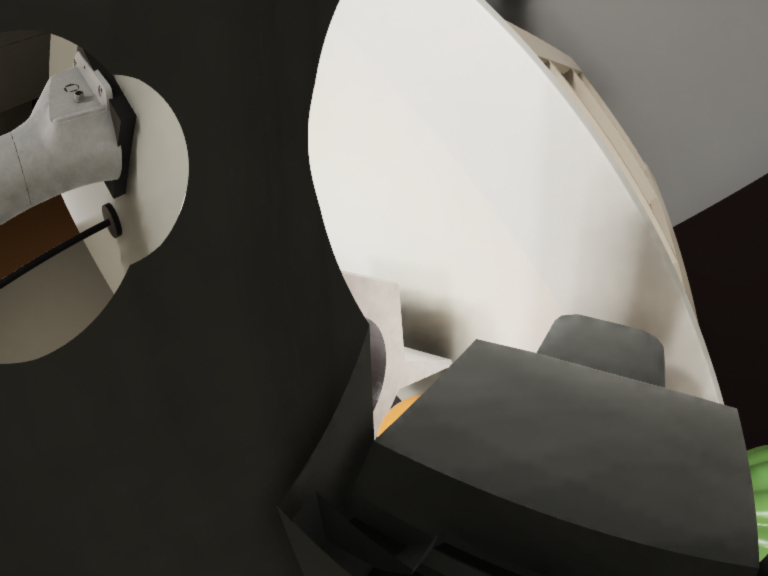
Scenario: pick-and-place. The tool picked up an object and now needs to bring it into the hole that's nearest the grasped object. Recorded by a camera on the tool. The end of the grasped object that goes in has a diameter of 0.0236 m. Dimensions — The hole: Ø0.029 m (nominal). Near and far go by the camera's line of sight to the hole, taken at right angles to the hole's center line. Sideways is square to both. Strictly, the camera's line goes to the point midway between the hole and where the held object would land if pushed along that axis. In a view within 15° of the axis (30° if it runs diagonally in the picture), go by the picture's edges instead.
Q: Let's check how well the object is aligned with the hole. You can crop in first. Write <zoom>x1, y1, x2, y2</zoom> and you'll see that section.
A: <zoom>190, 250, 470, 530</zoom>
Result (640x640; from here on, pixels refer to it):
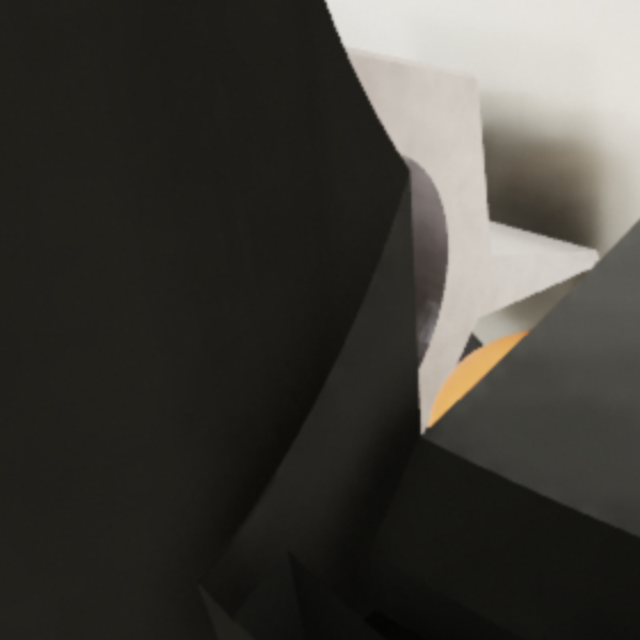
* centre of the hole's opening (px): (356, 317)
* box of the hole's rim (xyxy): [234, 152, 447, 471]
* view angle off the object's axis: 65.8°
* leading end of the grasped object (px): (444, 401)
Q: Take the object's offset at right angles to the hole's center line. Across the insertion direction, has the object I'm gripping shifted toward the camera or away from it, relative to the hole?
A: It has shifted away from the camera.
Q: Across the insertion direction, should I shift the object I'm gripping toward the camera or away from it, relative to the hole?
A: I should shift it toward the camera.
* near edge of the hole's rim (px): (258, 270)
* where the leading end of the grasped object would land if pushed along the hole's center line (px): (403, 385)
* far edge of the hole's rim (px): (427, 350)
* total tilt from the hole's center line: 0.9°
